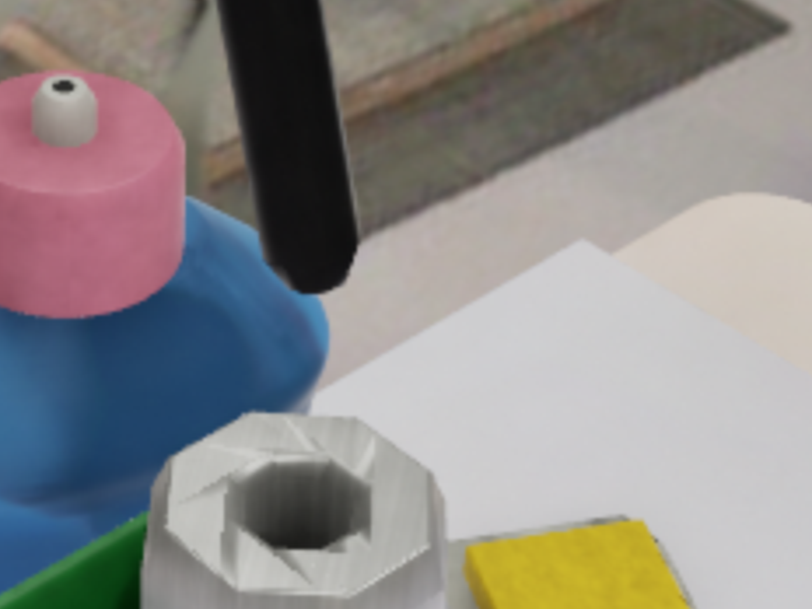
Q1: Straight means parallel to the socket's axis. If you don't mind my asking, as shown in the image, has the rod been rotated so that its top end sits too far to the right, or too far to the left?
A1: Its top end sits 12.2° too far to the left.
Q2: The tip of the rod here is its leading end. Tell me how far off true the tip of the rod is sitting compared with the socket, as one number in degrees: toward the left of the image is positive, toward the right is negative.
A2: -12.2°
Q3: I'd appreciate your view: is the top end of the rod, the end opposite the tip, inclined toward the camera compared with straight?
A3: No
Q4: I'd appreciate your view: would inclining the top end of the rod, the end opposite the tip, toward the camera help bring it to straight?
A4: Yes
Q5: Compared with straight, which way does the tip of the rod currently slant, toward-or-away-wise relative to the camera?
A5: Toward the camera
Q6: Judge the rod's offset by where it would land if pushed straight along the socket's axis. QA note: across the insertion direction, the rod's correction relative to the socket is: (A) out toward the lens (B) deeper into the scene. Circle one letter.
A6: B
